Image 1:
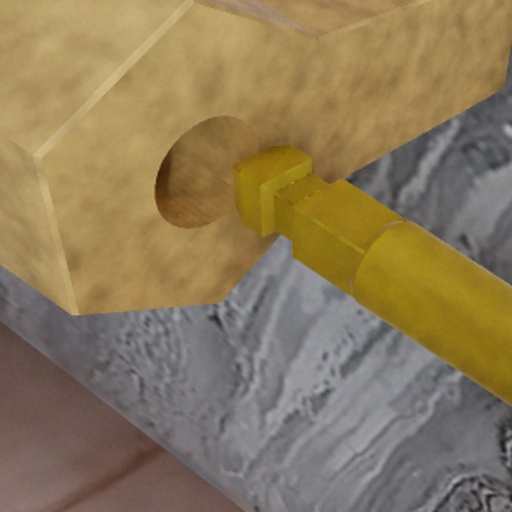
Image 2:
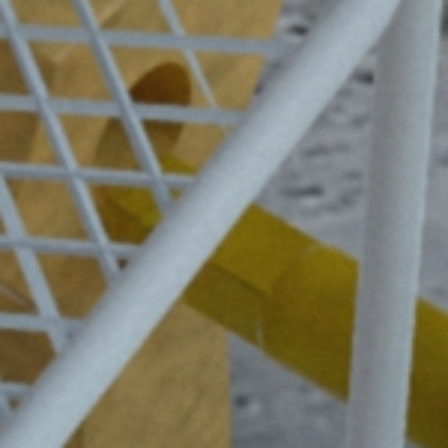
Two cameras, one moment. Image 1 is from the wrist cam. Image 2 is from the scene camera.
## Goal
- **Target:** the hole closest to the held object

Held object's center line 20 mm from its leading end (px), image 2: (292, 297)
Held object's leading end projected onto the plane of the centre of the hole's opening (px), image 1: (251, 174)
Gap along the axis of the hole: 0.0001 m

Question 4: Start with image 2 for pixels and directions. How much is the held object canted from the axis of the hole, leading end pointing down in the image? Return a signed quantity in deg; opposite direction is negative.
-1
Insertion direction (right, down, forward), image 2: [-0.78, -0.46, 0.42]
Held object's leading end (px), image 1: (252, 174)
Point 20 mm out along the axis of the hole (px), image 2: (312, 230)
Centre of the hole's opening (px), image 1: (209, 173)

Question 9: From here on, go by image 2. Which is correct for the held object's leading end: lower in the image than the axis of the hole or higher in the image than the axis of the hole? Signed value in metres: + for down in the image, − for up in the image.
0.0059

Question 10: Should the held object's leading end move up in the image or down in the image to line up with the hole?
Up
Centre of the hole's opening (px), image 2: (141, 133)
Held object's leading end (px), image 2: (124, 197)

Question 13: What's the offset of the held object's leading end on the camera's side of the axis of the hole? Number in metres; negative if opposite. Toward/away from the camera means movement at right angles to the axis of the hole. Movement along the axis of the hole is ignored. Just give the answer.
-0.0033

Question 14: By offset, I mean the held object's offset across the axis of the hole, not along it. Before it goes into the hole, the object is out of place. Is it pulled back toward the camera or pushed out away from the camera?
Pushed out

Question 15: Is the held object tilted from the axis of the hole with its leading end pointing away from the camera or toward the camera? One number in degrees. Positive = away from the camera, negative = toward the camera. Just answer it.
0
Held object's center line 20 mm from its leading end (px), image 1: (380, 259)
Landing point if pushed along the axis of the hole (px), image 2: (123, 197)
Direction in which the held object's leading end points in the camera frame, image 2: [-0.77, -0.48, 0.42]

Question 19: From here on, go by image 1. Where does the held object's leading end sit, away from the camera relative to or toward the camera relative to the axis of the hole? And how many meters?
0.0062 m away

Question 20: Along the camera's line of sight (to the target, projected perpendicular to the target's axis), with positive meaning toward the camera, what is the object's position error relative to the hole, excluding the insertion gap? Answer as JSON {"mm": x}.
{"mm": -6.2}
